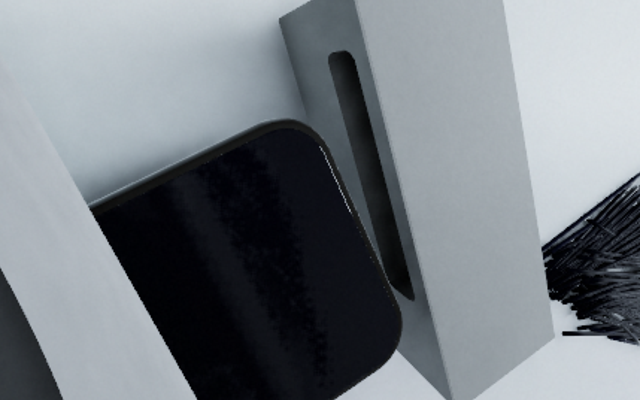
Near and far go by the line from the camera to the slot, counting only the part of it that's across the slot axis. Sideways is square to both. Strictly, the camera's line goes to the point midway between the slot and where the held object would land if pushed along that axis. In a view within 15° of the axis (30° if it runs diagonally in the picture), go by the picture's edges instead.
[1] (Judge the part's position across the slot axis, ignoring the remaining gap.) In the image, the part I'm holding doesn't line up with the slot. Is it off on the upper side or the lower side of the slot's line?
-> lower
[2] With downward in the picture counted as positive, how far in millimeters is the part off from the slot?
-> +8.4 mm
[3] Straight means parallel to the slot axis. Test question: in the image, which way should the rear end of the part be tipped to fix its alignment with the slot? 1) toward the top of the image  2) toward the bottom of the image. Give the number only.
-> 1
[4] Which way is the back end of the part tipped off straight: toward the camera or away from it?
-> The back end is tipped away from the camera.
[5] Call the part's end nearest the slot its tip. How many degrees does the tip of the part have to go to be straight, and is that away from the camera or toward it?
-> 6°, away from the camera
